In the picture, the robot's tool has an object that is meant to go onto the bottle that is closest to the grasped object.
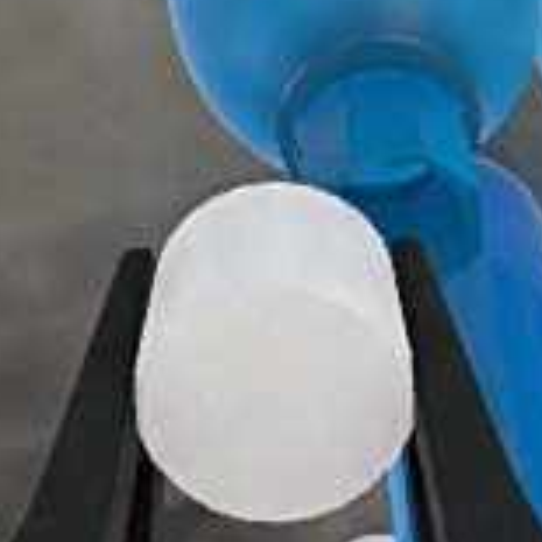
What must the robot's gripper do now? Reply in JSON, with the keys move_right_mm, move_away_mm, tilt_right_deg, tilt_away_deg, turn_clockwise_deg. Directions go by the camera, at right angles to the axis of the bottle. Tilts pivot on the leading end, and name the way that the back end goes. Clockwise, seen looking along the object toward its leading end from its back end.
{"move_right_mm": 16.2, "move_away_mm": -0.9, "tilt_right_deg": -1, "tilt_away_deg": 12, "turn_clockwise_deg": 0}
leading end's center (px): [275, 294]
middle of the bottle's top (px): [394, 231]
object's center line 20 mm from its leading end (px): [276, 387]
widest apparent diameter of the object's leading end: 243 px
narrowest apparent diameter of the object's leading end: 215 px
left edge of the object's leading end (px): [154, 304]
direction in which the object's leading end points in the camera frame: [-0.03, -0.27, 0.96]

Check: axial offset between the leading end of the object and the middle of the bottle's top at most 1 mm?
no
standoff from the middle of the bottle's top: 9.5 mm
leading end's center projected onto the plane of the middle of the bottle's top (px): [275, 246]
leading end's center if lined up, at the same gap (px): [402, 278]
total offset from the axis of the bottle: 16.2 mm
